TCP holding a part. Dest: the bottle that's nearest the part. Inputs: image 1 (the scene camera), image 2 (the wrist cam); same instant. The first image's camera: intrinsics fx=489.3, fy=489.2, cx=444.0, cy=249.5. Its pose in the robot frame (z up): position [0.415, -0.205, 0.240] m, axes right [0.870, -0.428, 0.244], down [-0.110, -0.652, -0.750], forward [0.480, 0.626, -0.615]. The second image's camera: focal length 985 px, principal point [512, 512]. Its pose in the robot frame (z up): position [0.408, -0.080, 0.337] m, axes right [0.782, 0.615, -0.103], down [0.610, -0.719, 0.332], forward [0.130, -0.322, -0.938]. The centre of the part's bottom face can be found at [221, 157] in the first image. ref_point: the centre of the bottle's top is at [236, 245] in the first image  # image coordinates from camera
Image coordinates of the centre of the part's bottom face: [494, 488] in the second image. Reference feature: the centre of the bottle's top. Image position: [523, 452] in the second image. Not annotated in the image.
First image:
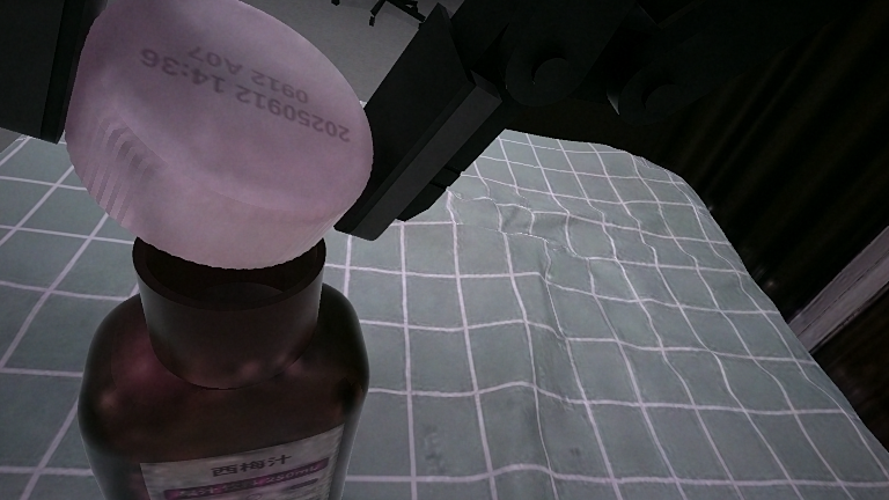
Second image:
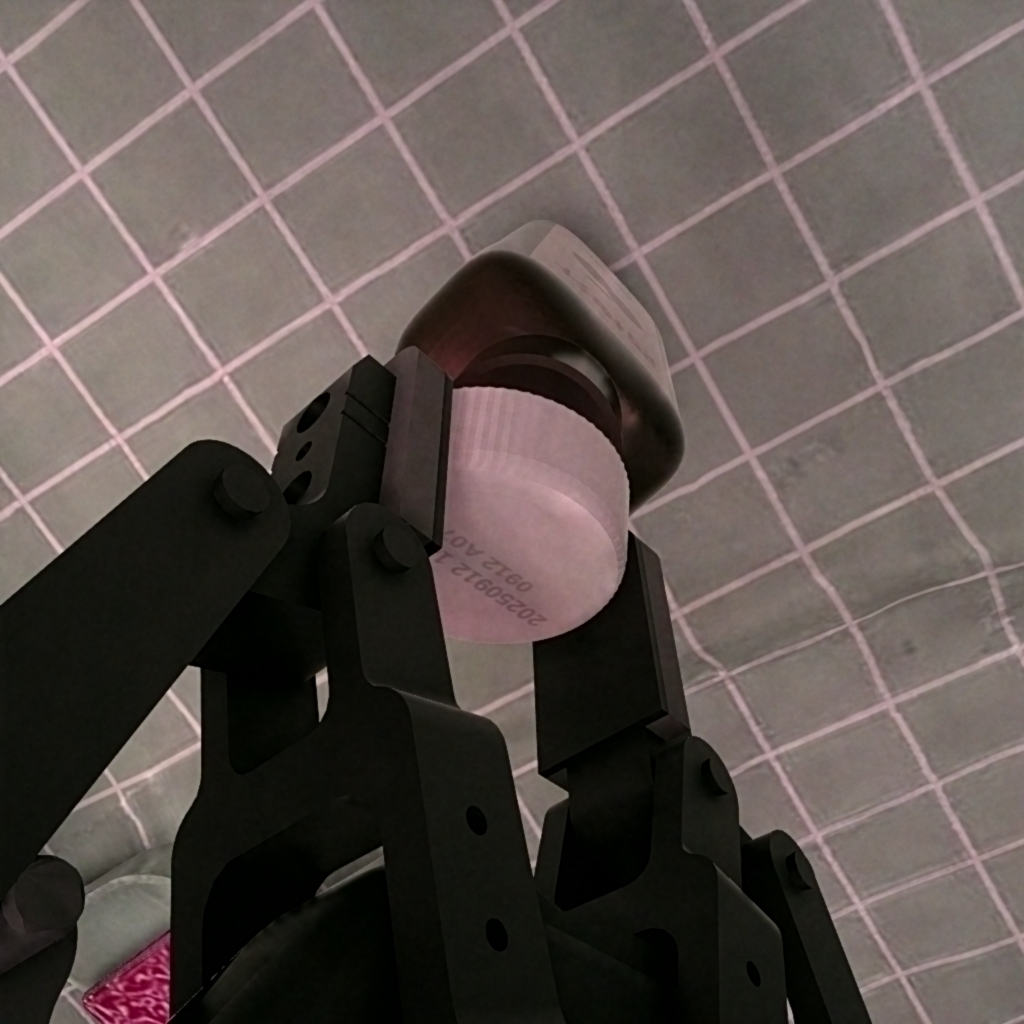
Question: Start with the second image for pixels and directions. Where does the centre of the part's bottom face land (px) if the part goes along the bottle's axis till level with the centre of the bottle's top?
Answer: [508, 451]
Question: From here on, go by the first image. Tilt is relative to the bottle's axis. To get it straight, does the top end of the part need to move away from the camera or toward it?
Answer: Away
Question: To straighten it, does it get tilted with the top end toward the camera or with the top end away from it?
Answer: Top away
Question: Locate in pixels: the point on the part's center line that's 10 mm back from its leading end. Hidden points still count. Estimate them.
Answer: [243, 119]
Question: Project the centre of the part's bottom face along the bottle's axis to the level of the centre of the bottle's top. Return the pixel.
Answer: [225, 252]
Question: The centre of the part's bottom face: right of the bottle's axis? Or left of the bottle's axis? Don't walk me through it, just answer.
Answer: left
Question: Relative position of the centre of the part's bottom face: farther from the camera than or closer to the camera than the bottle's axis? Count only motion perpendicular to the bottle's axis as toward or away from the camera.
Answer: closer
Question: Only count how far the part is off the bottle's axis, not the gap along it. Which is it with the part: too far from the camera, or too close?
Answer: Too close to the camera, 1.8 mm.
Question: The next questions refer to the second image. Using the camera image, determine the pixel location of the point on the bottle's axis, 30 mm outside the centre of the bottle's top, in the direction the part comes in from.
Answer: [504, 508]
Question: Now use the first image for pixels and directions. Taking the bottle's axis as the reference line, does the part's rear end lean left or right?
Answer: right
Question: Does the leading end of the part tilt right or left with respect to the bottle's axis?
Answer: left
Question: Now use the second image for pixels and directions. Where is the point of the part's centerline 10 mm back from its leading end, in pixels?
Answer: [487, 536]
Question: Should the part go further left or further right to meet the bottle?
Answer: right
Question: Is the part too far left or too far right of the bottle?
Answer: left
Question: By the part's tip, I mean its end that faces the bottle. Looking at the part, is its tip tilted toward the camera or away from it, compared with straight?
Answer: toward
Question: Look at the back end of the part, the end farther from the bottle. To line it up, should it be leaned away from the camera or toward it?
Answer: Toward it
